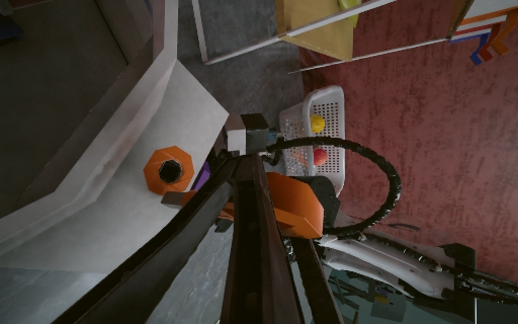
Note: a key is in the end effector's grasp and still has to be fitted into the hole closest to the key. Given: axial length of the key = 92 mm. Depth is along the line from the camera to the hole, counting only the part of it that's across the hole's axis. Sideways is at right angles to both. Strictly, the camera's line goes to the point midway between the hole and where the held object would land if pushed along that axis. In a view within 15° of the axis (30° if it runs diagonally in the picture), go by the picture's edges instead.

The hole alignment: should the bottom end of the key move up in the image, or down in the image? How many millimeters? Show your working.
Leading end at (166, 199), hole at (171, 171)
Gap along the axis ≈ 5.2 mm
Pushed straight in, it lands at (162, 197)
Its miss has a component of 27.7 px down in the image
Scale that way ≈ 1.62 px/mm
Offset = 27.7 / 1.62 = 17.1 mm
Answer: 17.1 mm up
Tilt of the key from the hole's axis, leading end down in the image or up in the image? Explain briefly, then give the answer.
Leading end at (166, 199)
50 mm back along its center line: (228, 205)
If it were straight, that would be at (218, 223)
The difference has a component of 20.1 px up in the image
At about 2.22 px/mm, that's 20.1 / 2.22 = 9.1 mm
Its back end leans asin(9.1 / 50) = 10° that way, so its leading end points down in the image
Answer: Down
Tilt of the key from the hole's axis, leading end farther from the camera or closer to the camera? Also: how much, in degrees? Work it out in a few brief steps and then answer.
Leading end at (166, 199)
50 mm back along its center line: (228, 205)
If it were straight, that would be at (218, 223)
The difference has a component of 4.4 px farther from the camera
At about 1.49 px/mm, that's 4.4 / 1.49 = 3.0 mm
Its back end leans asin(3.0 / 50) = 3° that way, so its leading end points closer to the camera
Answer: 3° closer
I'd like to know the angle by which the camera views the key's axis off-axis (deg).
34
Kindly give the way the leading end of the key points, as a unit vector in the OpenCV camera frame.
[-0.85, 0.05, 0.52]
